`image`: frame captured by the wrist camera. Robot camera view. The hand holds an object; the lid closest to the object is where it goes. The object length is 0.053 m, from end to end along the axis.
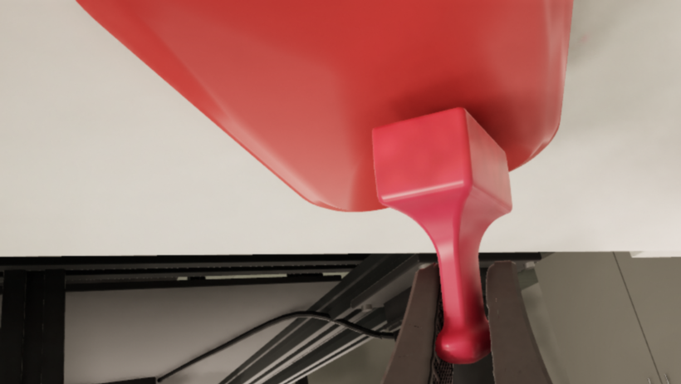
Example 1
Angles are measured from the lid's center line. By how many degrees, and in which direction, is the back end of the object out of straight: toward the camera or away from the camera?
12°, away from the camera

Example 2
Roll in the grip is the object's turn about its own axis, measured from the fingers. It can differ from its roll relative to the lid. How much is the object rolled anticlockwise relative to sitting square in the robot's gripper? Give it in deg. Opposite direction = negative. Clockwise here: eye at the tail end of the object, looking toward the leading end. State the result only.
10

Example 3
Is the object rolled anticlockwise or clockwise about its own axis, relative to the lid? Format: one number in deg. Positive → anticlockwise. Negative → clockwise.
12

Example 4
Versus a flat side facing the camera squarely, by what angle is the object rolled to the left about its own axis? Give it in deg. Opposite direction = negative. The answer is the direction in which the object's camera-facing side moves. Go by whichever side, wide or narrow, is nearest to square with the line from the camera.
17

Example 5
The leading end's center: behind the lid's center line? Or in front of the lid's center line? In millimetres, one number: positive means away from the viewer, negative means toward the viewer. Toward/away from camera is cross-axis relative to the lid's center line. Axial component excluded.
12.8

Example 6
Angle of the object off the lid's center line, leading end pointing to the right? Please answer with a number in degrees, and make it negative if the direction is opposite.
8

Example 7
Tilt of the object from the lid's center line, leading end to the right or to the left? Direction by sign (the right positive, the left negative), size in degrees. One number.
8

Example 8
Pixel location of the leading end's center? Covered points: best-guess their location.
[446, 141]

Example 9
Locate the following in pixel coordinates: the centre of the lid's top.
[399, 99]

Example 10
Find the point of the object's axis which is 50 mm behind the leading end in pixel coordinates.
[469, 347]

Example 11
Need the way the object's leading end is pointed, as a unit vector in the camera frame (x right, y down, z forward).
[-0.10, -0.99, 0.12]

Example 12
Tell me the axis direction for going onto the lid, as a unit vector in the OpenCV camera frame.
[-0.22, -0.92, 0.33]

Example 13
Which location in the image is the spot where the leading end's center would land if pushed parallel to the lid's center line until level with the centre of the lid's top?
[440, 119]

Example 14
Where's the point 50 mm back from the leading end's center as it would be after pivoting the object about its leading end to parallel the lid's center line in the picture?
[501, 341]

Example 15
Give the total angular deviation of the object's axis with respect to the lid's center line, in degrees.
15°
